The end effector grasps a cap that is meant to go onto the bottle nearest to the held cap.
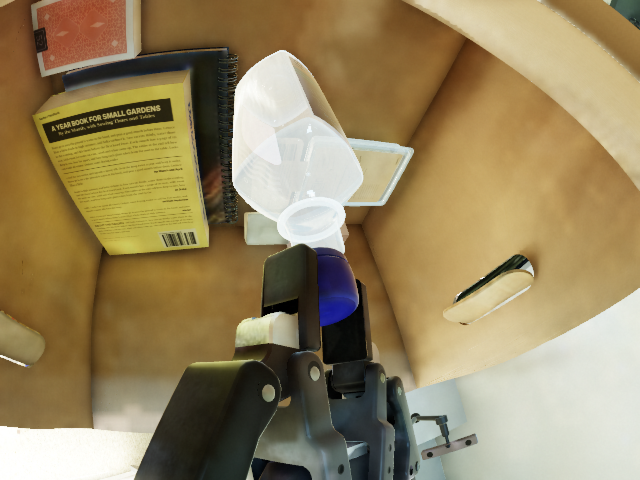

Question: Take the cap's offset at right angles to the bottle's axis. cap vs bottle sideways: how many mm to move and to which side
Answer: 4.4 mm, right
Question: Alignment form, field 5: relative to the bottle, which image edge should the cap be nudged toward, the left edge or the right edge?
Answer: Right edge
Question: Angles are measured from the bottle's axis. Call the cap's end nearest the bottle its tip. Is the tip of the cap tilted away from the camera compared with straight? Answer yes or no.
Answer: yes
